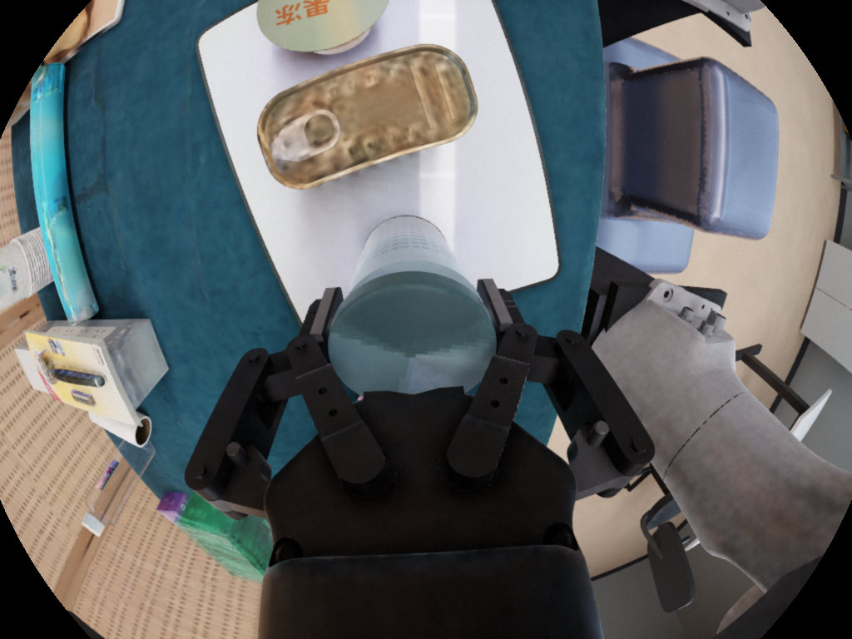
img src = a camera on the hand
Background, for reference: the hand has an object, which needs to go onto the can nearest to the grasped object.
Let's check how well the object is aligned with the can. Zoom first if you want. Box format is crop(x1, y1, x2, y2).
crop(240, 200, 500, 460)
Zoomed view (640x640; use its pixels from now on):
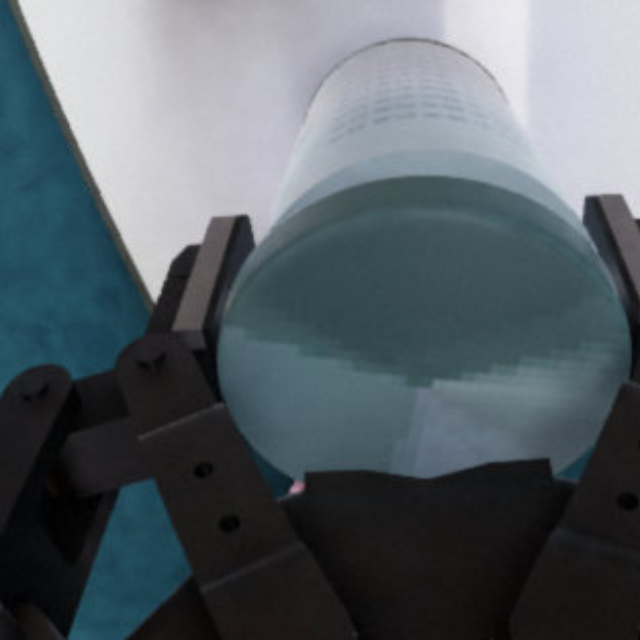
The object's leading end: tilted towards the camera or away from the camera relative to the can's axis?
towards
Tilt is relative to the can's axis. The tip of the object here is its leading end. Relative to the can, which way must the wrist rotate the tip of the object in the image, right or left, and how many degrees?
Left, 1.6 degrees
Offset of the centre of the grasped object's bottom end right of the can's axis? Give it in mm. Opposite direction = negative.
-1.1
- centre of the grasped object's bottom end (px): (423, 348)
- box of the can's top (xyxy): [245, 149, 609, 467]
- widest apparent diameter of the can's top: 364 px
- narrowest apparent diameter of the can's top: 318 px
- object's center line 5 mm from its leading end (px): (424, 368)
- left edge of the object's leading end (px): (230, 359)
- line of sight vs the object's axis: 41.8°
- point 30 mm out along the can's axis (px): (437, 429)
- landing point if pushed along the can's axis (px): (421, 324)
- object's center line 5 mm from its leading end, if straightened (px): (424, 364)
